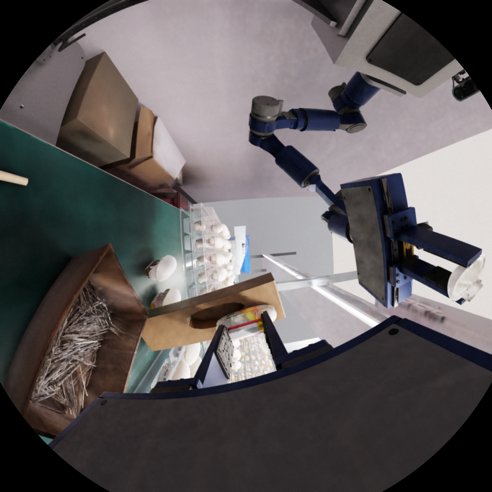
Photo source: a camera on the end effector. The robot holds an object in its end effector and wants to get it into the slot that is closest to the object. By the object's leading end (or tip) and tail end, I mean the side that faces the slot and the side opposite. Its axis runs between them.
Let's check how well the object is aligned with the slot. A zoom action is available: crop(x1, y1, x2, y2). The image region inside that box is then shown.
crop(150, 220, 330, 400)
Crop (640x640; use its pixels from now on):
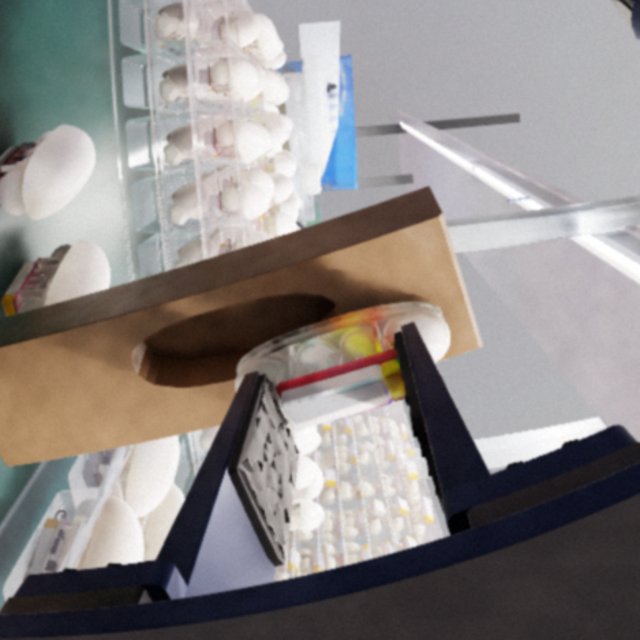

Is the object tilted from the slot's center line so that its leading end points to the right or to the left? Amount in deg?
Left, 0.2 deg

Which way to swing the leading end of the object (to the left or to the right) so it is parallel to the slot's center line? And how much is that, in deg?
Right, 0.2 deg
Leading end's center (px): (339, 348)
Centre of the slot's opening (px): (233, 343)
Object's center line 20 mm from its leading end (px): (345, 395)
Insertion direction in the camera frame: [-0.07, -0.24, 0.97]
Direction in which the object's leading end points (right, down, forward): [-0.07, -0.26, 0.96]
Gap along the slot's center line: 3.1 mm
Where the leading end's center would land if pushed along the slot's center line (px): (339, 342)
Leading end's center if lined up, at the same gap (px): (232, 349)
